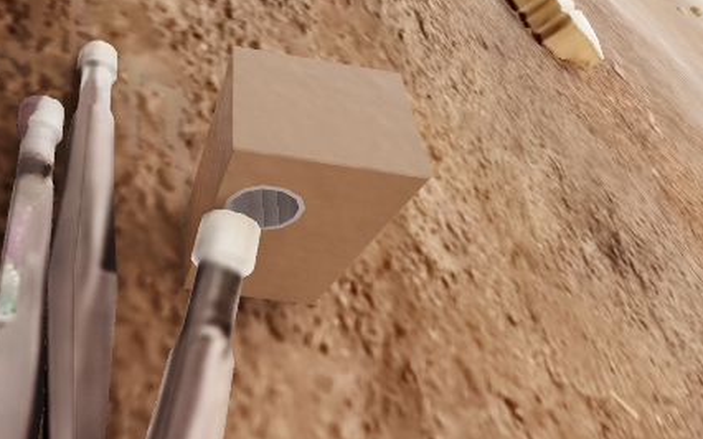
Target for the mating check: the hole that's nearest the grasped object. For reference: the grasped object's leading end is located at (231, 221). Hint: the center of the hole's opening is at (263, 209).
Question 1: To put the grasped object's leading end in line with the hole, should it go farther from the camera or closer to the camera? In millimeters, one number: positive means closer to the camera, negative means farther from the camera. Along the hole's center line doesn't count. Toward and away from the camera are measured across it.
4
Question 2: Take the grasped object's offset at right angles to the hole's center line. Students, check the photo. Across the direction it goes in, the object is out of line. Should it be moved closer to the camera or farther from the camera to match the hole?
Closer
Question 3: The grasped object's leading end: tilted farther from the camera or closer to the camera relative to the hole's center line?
closer
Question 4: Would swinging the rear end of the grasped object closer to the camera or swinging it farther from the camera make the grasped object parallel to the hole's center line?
closer
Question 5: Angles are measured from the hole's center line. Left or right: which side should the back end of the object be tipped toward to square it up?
Right
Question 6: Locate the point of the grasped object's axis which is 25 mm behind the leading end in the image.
(216, 289)
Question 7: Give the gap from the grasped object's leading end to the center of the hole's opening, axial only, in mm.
2
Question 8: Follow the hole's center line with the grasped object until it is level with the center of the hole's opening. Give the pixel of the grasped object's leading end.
(231, 216)
